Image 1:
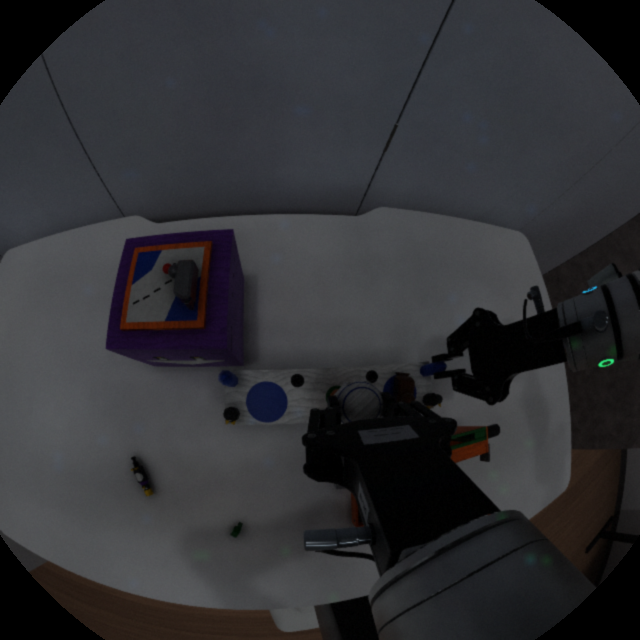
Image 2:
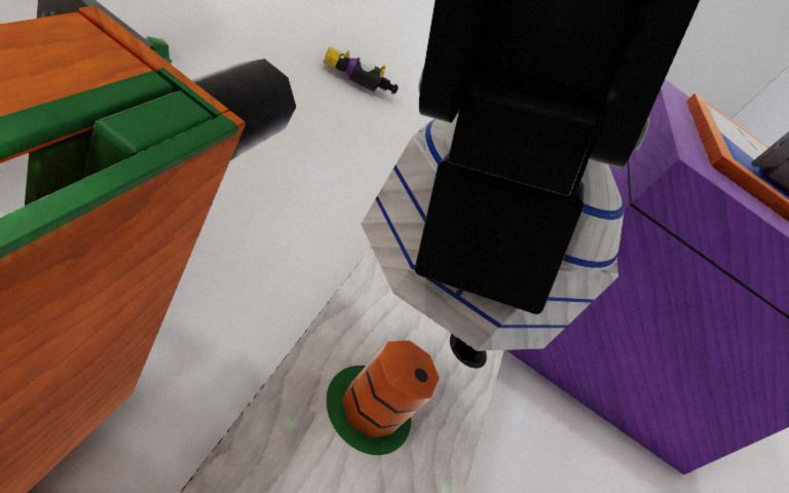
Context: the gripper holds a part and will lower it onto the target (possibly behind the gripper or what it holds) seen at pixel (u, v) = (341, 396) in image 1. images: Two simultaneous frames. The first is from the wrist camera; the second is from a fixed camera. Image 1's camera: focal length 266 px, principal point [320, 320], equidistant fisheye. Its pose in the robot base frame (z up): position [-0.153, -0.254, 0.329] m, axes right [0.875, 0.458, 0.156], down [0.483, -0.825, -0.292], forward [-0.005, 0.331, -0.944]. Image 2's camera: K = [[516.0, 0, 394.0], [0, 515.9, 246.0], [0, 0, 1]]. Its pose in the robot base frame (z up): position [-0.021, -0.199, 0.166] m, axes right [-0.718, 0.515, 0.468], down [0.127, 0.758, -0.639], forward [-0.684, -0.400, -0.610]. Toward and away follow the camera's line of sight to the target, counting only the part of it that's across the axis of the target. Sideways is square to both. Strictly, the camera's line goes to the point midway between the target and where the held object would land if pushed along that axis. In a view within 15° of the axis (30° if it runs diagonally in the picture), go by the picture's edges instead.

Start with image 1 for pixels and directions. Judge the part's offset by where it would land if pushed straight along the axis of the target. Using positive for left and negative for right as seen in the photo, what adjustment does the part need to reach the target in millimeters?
+3 mm
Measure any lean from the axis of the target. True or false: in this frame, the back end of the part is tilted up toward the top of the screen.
False
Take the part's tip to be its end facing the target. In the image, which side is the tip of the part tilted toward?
Right
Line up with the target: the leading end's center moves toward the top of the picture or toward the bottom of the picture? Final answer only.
Up
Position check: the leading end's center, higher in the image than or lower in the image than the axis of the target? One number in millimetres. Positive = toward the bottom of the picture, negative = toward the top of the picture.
7
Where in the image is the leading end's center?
[355, 404]
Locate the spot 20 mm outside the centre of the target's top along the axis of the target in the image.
[347, 396]
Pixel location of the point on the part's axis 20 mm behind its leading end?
[360, 405]
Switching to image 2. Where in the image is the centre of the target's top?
[411, 367]
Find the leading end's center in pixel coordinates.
[460, 265]
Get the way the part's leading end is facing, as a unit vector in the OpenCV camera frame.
[-0.46, 0.70, 0.54]
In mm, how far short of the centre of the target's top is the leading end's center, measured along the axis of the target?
33 mm
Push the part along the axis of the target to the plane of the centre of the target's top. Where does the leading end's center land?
[380, 356]
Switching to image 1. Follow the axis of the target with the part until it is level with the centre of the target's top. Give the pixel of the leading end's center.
[345, 403]
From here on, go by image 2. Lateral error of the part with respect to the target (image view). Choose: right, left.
Left
